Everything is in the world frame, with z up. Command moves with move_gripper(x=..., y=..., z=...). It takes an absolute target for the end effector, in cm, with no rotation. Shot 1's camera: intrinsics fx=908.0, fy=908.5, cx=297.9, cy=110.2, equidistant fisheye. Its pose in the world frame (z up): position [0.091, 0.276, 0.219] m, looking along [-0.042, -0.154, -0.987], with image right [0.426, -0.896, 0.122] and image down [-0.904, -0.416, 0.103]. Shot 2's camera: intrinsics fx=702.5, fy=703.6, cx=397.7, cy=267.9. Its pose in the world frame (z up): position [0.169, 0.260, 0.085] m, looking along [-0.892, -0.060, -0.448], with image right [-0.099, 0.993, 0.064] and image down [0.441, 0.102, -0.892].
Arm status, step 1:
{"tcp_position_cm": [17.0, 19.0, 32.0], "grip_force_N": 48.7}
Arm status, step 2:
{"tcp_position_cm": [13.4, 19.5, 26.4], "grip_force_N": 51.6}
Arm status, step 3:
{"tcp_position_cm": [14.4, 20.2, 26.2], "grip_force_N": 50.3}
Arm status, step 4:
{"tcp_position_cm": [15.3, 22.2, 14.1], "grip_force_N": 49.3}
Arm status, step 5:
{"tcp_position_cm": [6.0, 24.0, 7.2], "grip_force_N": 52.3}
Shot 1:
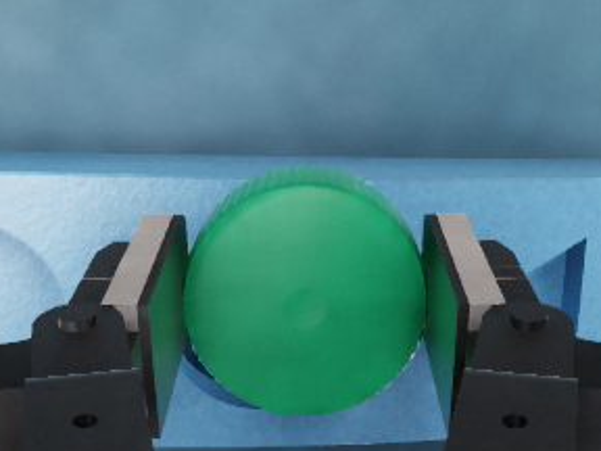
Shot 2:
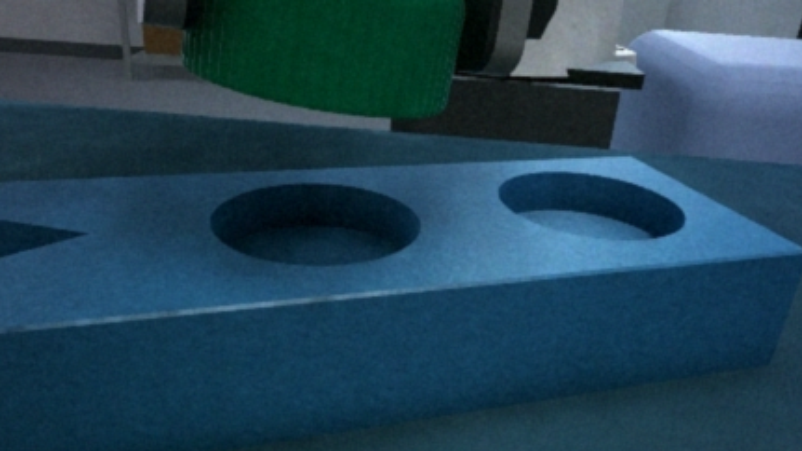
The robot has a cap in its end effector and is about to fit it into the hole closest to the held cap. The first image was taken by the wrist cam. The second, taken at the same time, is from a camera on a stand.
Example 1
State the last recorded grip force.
52.3 N

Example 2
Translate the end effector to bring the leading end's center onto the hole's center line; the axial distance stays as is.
move_gripper(x=4.0, y=23.6, z=7.2)

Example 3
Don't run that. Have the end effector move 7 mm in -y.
move_gripper(x=6.0, y=23.3, z=7.2)
